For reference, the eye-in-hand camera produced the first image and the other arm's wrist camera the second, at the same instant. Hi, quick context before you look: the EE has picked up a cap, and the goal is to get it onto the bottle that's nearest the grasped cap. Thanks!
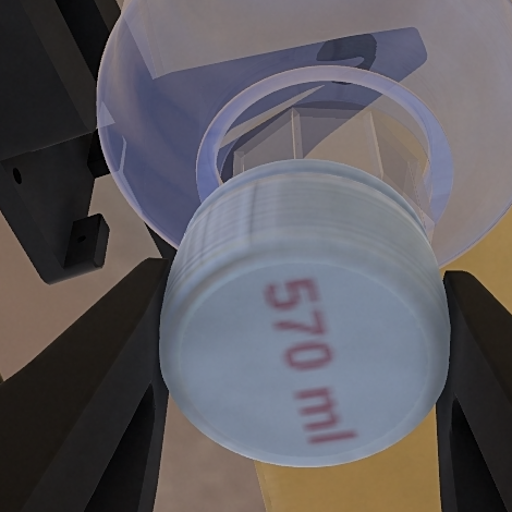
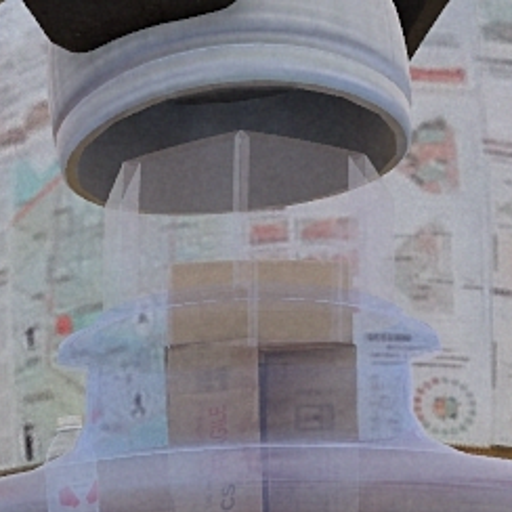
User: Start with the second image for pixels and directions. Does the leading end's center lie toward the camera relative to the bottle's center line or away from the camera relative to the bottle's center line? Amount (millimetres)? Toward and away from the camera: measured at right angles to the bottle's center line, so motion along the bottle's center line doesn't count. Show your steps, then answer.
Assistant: The second image: leading end at (236, 160), bottle at (248, 193)
The first image: leading end at (305, 266), bottle at (330, 253)
Let g be the gap along the axis, d the offset away from the second image's camera, and s the offset to the right in the second image
s ≈ -1.1 mm
In the second image it looks 3.7 mm out along the axis: 0.91 g - 0.42 d = 3.7
In the first image it looks -3.3 mm across the axis (right is positive): 0.96 d + 0.27 s = -3.3
Solving: g = 2.6 mm, d = -3.1 mm
Final answer: Toward, 3.1 mm
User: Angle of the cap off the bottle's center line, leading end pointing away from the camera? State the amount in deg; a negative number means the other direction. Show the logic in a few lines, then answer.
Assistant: Leading end at (236, 160)
10 mm back along its center line: (228, 84)
If it were straight, that would be at (237, 84)
The difference has a component of 1.1 px toward the camera
At about 4.86 px/mm, that's 1.1 / 4.86 = 0.2 mm
Its rear end leans asin(0.2 / 10) = 1° that way, so its leading end points away from the camera
Final answer: 1
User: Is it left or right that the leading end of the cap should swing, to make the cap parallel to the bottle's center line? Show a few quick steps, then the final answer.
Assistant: Leading end at (236, 160)
10 mm back along its center line: (228, 84)
If it were straight, that would be at (237, 84)
The difference has a component of 9.3 px left
At about 10.73 px/mm, that's 9.3 / 10.73 = 0.9 mm
Its rear end leans asin(0.9 / 10) = 5° that way, so its leading end points right
Final answer: Left
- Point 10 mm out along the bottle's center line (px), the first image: (335, 305)
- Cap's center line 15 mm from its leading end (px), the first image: (304, 344)
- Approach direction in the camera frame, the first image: [-0.02, -0.50, 0.86]
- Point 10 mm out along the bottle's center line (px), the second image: (249, 117)
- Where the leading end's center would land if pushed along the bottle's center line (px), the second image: (236, 181)
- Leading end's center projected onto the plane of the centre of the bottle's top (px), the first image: (304, 254)
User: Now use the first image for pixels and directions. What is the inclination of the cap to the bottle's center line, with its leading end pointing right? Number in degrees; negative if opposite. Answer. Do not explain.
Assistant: 3
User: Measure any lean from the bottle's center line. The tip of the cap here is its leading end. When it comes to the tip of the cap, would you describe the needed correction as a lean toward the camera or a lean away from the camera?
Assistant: Toward
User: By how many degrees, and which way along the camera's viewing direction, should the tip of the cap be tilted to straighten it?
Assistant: 4° toward the camera
